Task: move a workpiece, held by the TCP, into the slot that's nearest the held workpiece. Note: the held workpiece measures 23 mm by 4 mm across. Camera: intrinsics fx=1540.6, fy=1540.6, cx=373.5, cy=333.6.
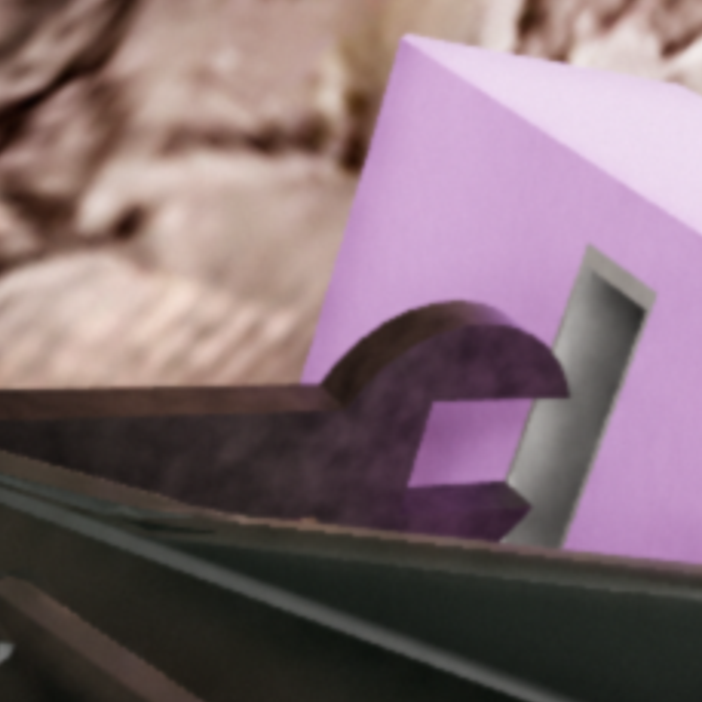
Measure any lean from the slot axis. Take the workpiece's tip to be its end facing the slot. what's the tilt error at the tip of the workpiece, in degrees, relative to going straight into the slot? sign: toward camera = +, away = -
-3°
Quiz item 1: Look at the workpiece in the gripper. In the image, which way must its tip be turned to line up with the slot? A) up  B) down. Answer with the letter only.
B
